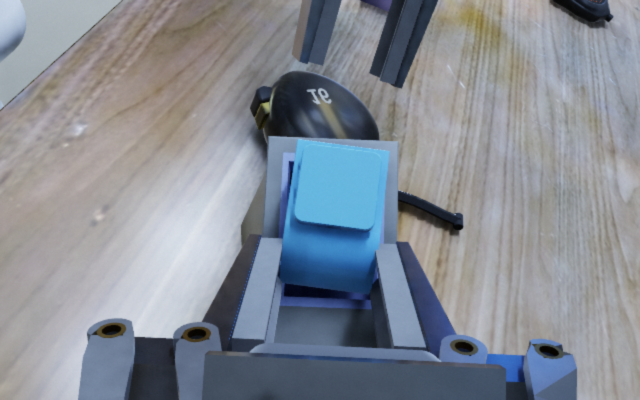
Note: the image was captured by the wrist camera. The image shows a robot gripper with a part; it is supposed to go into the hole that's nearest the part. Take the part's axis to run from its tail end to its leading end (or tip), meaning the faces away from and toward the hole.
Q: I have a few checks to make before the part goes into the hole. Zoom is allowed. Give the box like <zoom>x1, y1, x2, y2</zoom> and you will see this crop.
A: <zoom>190, 100, 480, 390</zoom>
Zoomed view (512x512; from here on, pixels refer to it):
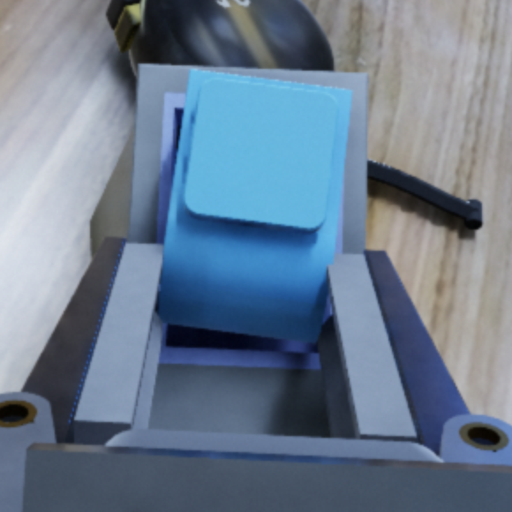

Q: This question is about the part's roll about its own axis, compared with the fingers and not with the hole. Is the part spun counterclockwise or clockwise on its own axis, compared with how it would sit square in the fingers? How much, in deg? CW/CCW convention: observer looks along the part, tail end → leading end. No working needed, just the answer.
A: clockwise, 5 degrees

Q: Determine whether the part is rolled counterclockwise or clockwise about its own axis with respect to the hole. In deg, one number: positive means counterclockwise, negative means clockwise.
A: -5

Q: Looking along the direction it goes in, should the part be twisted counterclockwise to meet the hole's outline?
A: Yes.

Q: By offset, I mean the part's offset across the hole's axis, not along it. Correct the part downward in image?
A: Yes

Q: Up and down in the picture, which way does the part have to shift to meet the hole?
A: Down

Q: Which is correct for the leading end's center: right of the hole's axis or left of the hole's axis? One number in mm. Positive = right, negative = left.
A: 0.4

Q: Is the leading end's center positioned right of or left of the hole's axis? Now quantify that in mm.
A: right, 0.4 mm
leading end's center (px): [252, 217]
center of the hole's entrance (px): [250, 227]
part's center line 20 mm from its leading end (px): [255, 198]
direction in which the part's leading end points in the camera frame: [-0.01, 0.22, 0.98]

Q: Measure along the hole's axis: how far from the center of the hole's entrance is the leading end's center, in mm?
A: Can't tell exactly when looking along the axis: roughly 0 to 8 mm. A look from the side would help.
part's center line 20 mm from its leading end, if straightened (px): [255, 201]
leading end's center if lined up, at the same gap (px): [250, 227]
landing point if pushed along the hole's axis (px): [252, 218]
